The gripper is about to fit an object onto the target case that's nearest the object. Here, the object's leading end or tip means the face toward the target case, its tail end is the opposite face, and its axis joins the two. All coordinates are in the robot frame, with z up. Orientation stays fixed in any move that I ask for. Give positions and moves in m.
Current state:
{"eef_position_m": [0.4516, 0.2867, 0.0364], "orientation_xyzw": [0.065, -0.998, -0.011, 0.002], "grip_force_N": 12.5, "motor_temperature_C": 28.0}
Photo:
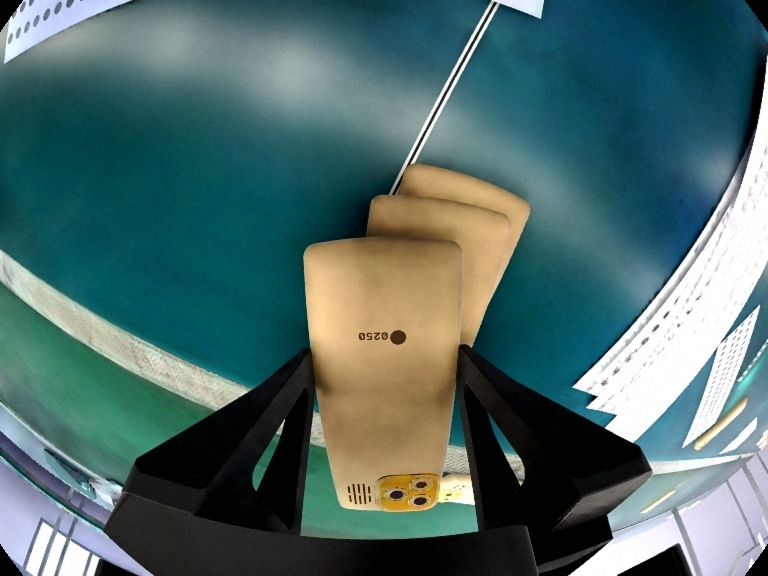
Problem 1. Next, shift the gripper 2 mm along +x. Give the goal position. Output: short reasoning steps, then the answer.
Now at [0.4516, 0.2867, 0.0364]
Move by [0.0020, 0.0000, 0.0000]
x: 0.4516 + 0.0020 = 0.4536
y: 0.2867 + 0.0000 = 0.2867
z: 0.0364 + 0.0000 = 0.0364
Answer: [0.4536, 0.2867, 0.0364]

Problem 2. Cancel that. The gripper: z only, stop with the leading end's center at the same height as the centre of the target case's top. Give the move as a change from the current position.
[0.0000, 0.0000, -0.0212]
